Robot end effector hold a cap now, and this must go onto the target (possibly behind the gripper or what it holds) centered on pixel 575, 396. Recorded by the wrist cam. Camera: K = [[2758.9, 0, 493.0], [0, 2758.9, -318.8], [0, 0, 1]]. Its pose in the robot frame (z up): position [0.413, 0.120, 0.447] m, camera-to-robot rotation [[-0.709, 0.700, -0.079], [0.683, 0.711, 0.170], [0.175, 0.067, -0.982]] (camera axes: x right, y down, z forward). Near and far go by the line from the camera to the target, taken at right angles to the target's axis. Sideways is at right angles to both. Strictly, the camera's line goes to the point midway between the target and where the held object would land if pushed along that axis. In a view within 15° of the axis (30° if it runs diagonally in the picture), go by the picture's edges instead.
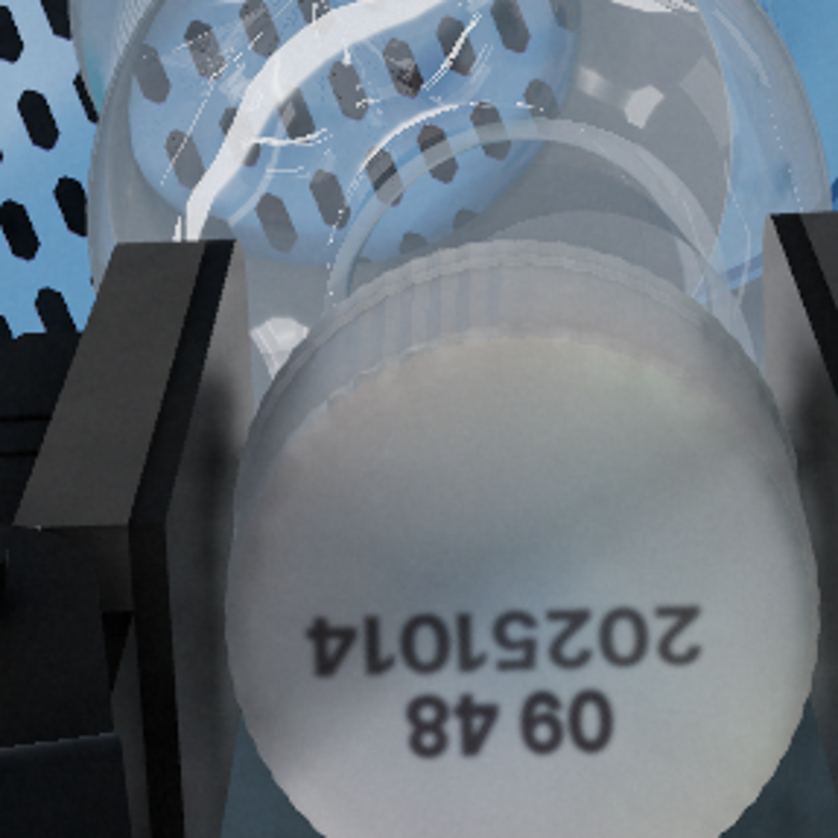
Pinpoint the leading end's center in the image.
(518, 520)
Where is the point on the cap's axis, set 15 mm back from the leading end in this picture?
(522, 627)
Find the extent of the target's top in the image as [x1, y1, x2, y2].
[389, 212, 756, 578]
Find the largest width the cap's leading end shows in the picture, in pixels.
571 px
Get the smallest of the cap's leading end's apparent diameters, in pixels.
559 px
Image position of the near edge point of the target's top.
(484, 237)
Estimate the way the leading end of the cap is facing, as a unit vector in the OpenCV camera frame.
[0.00, -0.04, 1.00]
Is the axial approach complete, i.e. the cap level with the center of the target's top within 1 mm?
No
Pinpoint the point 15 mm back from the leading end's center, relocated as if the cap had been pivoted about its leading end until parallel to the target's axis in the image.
(576, 634)
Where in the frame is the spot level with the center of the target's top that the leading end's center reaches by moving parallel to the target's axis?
(424, 334)
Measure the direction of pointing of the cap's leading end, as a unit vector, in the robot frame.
[-0.10, 0.14, -0.98]
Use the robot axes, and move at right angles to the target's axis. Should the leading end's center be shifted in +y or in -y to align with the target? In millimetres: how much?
+y, 10.3 mm
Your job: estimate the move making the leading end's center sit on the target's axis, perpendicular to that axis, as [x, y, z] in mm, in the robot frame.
[-4.0, 10.3, 0.0]
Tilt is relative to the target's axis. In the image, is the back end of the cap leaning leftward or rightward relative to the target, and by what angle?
Leftward, 7.8°
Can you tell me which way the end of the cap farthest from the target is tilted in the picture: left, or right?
Left
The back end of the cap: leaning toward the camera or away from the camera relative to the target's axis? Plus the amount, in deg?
Toward, 6.3°
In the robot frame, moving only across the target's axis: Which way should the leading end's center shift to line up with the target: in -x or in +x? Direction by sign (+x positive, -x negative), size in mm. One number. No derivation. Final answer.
-4.0
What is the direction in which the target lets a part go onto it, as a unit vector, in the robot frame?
[0.00, 0.00, -1.00]
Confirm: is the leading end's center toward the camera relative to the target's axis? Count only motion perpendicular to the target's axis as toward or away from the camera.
Yes
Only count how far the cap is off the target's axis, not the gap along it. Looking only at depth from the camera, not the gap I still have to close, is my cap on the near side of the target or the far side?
It's on the near side.
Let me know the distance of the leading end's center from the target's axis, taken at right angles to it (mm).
11.1 mm
